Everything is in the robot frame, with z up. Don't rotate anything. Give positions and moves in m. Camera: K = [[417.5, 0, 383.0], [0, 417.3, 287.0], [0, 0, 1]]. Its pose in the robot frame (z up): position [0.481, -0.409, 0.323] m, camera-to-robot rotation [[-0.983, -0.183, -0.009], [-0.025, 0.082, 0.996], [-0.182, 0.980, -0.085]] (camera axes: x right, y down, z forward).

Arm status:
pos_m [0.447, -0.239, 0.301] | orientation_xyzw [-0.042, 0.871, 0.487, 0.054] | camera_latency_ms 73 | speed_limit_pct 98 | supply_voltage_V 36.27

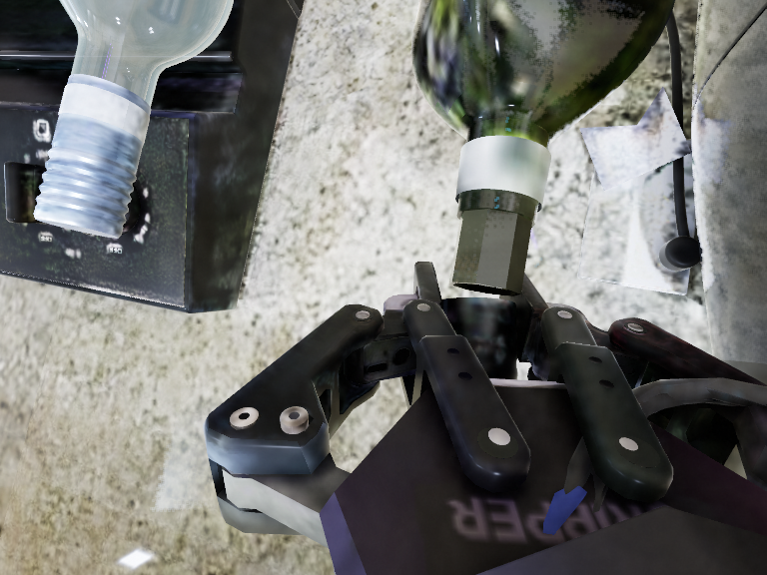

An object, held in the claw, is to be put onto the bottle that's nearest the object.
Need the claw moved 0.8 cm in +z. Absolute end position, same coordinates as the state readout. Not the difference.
[0.447, -0.239, 0.309]
